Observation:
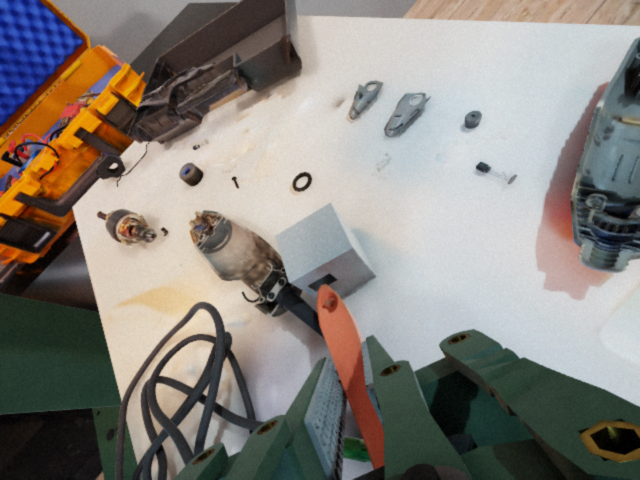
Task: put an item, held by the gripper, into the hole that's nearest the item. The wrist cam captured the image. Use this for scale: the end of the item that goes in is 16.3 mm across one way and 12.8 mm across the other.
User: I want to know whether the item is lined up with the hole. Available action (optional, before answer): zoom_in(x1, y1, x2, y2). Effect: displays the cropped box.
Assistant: zoom_in(270, 250, 390, 370)
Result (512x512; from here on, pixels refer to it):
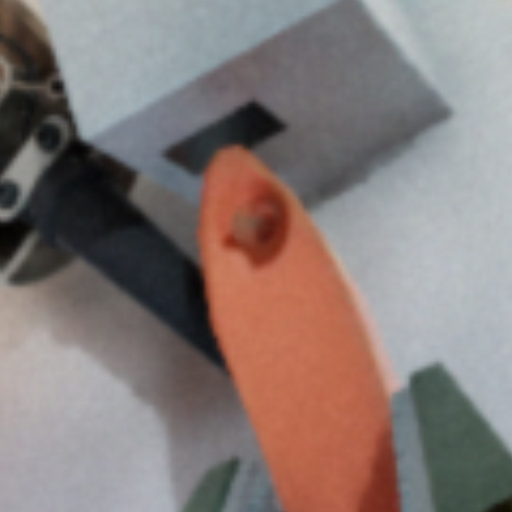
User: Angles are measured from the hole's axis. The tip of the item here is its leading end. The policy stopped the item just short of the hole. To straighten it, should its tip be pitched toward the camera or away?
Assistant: Its tip should be pitched toward the camera.
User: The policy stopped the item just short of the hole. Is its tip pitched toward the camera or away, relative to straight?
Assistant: Its tip is pitched away from the camera.
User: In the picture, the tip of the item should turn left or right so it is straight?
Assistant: left
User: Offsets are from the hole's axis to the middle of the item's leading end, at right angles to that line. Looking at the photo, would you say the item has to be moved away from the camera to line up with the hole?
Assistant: No
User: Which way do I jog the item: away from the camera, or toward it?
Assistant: toward
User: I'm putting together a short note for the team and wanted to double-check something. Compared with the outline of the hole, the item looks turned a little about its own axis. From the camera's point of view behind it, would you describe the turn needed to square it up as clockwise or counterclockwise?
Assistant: Counterclockwise
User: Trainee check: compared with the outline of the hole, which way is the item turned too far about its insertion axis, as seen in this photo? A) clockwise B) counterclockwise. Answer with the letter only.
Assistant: A
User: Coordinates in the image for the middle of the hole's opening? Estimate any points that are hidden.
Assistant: (224, 140)
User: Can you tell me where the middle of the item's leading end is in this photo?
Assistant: (237, 167)
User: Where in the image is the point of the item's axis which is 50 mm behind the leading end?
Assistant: (335, 469)
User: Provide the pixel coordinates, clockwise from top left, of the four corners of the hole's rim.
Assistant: (157, 153), (254, 99), (289, 127), (196, 177)
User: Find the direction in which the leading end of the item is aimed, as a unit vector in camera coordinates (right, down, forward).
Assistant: [-0.23, -0.64, 0.73]
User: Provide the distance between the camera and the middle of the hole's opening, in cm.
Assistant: 18.7 cm
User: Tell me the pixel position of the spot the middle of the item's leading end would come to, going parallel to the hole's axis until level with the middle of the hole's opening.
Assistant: (230, 149)
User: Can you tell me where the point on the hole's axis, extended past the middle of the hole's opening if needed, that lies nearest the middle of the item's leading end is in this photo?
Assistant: (231, 158)
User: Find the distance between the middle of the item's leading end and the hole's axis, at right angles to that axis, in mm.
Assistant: 4.0 mm
